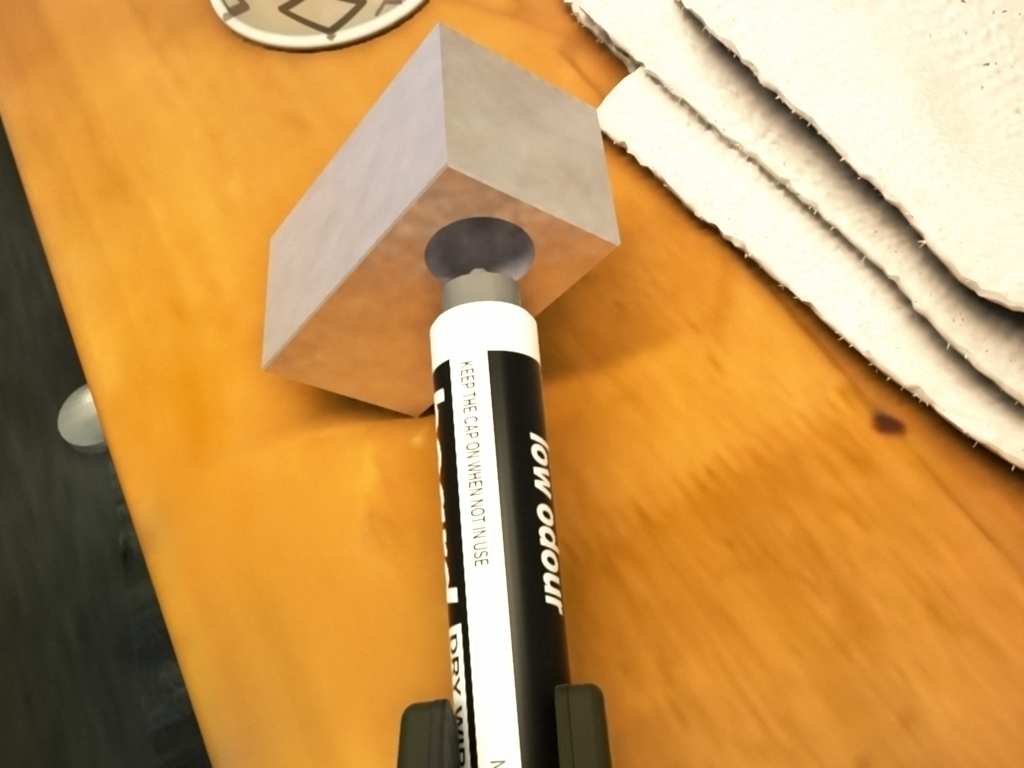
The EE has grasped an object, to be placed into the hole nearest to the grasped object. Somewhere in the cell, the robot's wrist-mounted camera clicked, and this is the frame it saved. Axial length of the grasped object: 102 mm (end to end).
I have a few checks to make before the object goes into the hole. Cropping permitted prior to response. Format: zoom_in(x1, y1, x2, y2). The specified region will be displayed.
zoom_in(230, 120, 780, 670)
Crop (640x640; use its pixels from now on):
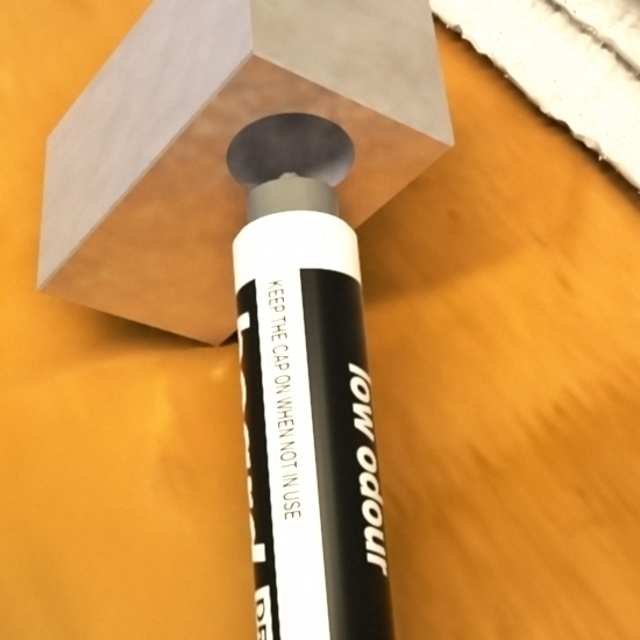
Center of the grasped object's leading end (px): (289, 173)
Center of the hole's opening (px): (290, 158)
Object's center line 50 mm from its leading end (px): (316, 505)
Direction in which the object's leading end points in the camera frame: [-0.08, -0.92, 0.38]
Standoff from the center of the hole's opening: 0.4 mm
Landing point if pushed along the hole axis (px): (289, 171)
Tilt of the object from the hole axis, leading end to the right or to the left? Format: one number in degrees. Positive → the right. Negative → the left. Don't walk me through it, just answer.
0
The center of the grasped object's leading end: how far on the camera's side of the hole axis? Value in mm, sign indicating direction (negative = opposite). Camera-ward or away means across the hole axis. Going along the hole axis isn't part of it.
-3.1
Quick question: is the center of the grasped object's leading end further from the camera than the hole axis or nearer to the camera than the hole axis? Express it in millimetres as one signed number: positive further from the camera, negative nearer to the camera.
3.1
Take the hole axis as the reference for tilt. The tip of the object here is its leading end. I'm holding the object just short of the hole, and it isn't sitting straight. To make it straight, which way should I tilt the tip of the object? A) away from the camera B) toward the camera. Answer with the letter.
A
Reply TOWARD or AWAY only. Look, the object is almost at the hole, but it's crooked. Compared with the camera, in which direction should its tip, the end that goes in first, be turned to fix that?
AWAY
